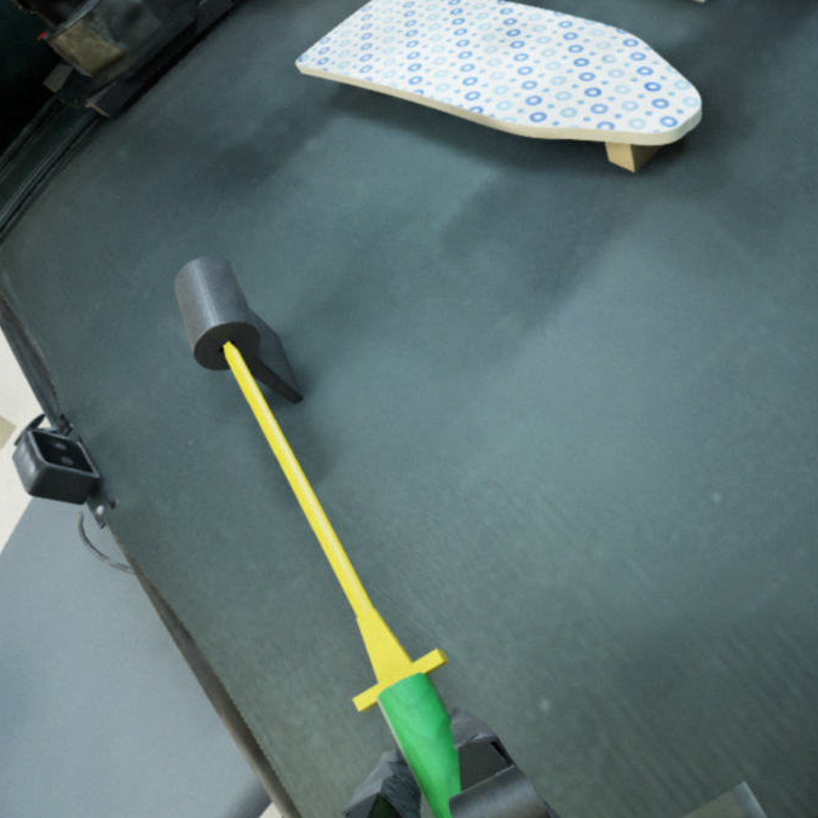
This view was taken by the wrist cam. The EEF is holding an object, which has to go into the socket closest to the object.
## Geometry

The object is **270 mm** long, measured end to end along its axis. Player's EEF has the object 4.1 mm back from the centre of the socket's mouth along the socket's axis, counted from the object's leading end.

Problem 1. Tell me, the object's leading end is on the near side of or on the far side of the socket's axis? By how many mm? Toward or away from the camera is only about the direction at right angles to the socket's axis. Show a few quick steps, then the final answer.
Leading end at [226, 343], socket at [227, 347]
Gap along the axis ≈ 4.1 mm
Pushed straight in, it lands at [224, 337]
Its miss has a component of 9.9 px to the near side
Scale that way ≈ 1.49 px/mm
Offset = 9.9 / 1.49 = 6.6 mm
=> near side, 6.6 mm
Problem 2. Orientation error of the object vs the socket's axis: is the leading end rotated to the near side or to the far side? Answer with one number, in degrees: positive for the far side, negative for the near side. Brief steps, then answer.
If it were straight, the object would be seen about 46° from end-on
It's seen about 45° from end-on
Its rear end leans 46 - 45 = 1° to the near side, so its leading end points to the far side
=> 1
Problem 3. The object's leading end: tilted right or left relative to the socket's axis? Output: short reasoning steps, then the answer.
Leading end at [226, 343]
50 mm back along its center line: [266, 419]
If it were straight, that would be at [254, 426]
The difference has a component of 13.5 px right
At about 2.49 px/mm, that's 13.5 / 2.49 = 5.4 mm
Its rear end leans asin(5.4 / 50) = 6° that way, so its leading end points left
=> left
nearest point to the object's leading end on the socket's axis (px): [229, 353]
